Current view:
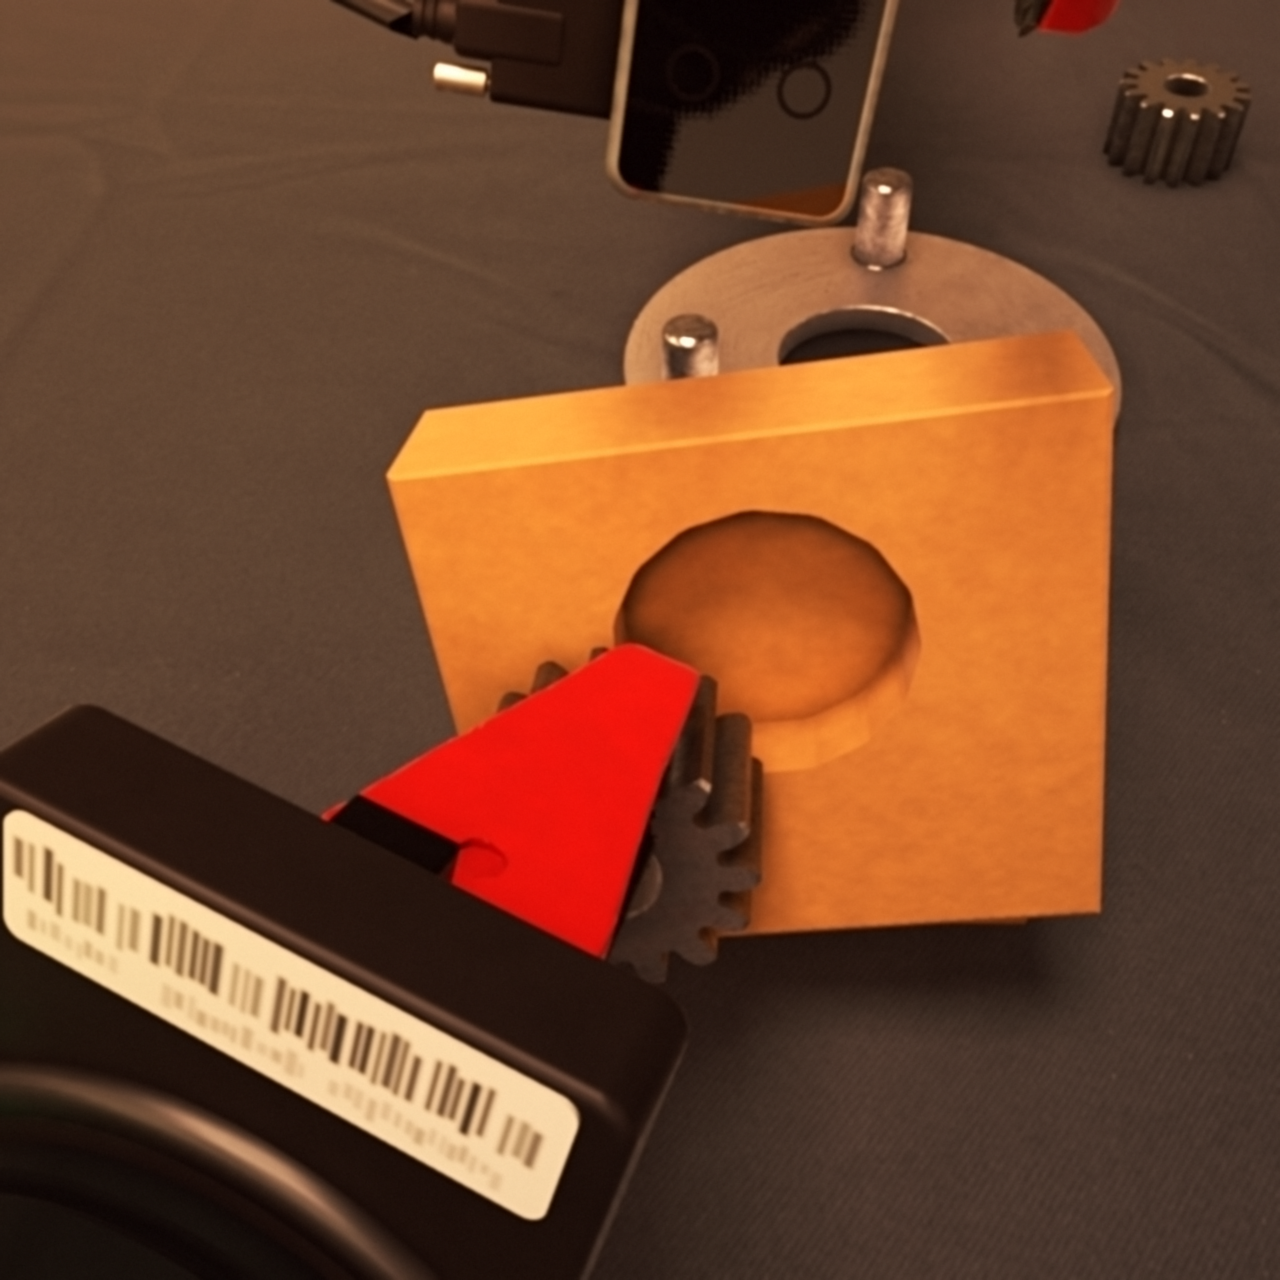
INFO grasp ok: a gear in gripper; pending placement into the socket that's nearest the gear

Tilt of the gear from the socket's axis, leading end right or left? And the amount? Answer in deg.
1 deg right
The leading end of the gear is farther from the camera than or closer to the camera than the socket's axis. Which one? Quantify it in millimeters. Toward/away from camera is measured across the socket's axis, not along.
20.8 mm farther
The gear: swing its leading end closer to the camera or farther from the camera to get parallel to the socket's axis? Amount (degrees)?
0 deg
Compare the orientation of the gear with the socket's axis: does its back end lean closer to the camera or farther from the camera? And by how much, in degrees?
0 deg
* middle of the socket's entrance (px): (765, 649)
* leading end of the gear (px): (623, 763)
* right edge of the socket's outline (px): (919, 661)
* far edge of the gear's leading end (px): (618, 869)
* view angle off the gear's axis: 37 deg
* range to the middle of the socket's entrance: 18.6 cm
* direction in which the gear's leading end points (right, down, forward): [0.09, -0.51, 0.85]
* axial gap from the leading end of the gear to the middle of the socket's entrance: 2.1 mm
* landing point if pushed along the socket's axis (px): (624, 755)
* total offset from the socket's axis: 28.5 mm
